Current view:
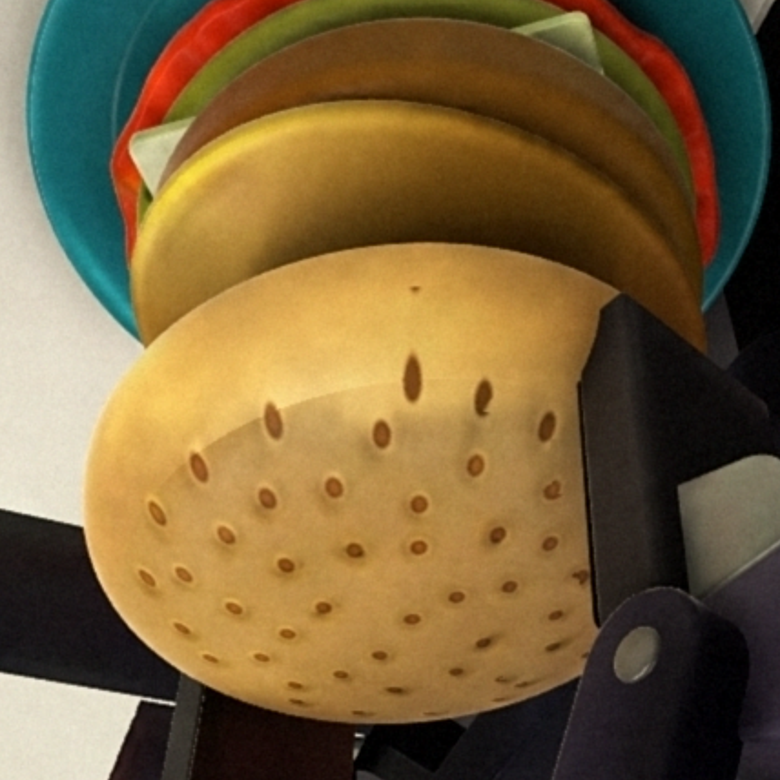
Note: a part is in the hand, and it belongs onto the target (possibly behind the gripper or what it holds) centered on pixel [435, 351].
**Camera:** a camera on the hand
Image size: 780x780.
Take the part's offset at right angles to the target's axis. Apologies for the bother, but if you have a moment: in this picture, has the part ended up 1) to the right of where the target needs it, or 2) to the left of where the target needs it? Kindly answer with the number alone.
2
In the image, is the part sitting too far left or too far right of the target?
Left
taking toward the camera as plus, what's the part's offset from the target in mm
-3.3 mm
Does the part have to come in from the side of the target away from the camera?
Yes
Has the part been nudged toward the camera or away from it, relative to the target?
Away from it
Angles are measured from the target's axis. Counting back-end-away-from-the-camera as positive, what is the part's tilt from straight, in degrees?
3.5 degrees
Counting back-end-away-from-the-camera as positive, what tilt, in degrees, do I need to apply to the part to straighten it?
-3.5 degrees
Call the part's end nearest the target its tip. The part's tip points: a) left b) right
a
